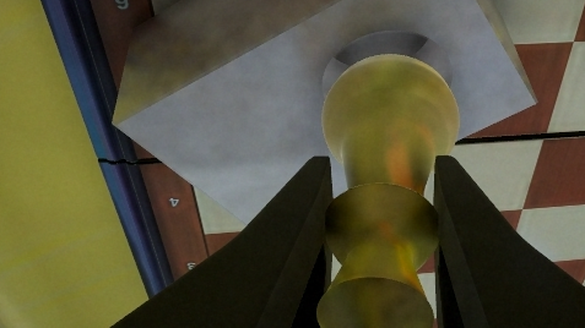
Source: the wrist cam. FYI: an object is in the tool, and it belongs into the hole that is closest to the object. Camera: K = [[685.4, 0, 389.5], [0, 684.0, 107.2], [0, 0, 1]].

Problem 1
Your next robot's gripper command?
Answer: Tilt the object's tail end 9 deg right and 11 deg farther from the camera, pivoting on its leading end. Then push it straight in.
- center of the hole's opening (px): (387, 82)
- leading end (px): (391, 107)
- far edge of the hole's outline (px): (396, 127)
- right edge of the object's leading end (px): (454, 100)
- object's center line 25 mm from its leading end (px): (385, 191)
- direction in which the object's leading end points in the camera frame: [0.05, -0.56, 0.83]
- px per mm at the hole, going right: 4.9
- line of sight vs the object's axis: 34 deg
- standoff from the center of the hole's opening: 7.6 mm
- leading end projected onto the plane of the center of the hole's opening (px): (386, 81)
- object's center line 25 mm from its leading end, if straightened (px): (411, 208)
